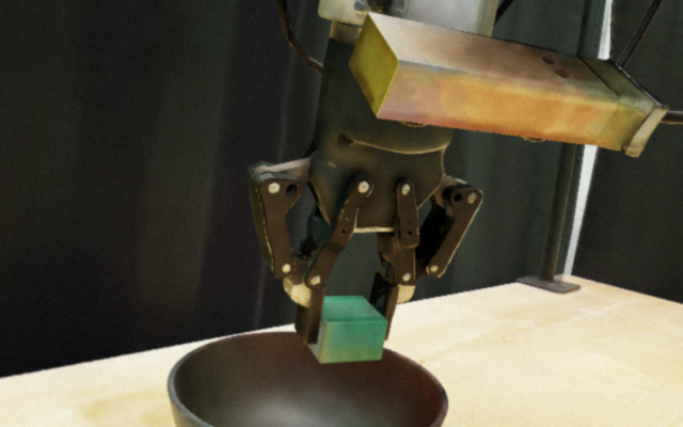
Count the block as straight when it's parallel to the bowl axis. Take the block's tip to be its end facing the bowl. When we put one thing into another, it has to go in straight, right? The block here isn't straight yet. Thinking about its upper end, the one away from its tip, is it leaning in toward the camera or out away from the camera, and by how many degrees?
In toward the camera, 6 degrees.
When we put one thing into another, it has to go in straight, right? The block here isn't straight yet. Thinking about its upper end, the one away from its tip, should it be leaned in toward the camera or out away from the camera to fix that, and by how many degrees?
Out away from the camera, 6 degrees.
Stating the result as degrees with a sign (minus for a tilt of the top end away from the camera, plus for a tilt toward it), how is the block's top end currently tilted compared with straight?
+6°
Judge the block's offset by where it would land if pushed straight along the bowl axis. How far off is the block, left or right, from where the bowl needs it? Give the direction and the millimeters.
15.9 mm right
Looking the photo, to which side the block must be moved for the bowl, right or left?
Left
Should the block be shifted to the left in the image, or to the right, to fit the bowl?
It should be shifted to the left.
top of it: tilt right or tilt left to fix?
left
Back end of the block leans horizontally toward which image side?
Right
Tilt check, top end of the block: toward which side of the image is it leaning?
Right
